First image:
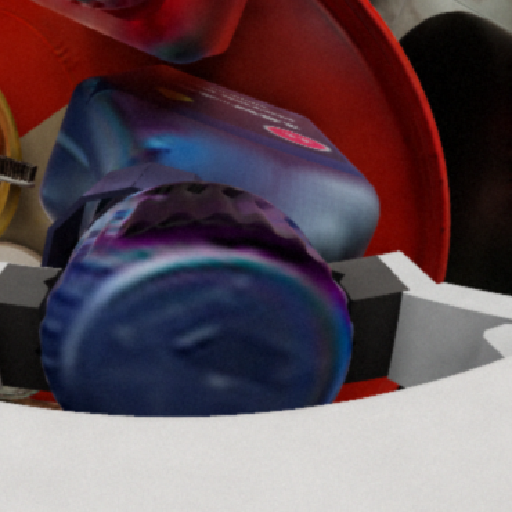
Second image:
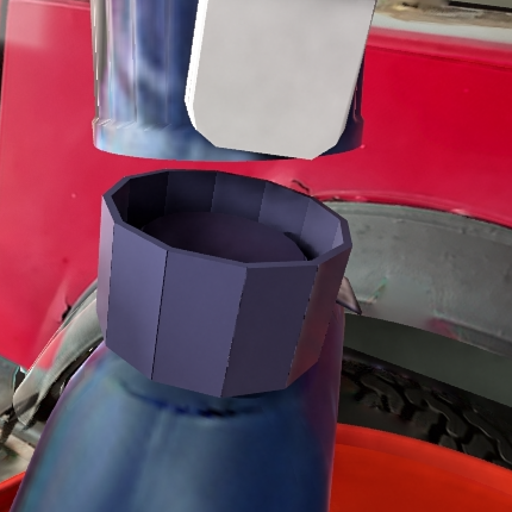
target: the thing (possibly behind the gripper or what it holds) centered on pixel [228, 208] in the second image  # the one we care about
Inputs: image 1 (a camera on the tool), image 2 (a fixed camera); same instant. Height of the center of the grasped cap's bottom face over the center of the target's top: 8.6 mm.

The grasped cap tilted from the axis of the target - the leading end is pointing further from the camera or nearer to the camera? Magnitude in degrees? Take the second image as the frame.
5.8 deg nearer
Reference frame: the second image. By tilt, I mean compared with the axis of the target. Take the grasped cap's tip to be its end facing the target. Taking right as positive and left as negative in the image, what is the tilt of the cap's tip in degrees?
8.9°
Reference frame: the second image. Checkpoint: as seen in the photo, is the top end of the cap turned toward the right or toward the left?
left
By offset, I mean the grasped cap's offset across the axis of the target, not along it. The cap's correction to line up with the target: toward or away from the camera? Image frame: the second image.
Toward
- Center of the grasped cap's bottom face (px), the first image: (193, 302)
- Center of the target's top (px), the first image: (135, 280)
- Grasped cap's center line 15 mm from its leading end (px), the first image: (195, 333)
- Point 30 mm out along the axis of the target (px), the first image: (96, 359)
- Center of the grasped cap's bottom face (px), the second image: (225, 139)
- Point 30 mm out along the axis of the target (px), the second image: (261, 17)
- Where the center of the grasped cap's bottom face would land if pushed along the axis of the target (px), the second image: (218, 183)
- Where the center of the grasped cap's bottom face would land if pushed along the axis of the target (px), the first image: (197, 282)
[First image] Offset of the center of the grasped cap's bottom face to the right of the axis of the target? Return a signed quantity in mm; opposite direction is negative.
12
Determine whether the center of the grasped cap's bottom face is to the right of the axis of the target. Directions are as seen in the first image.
Yes
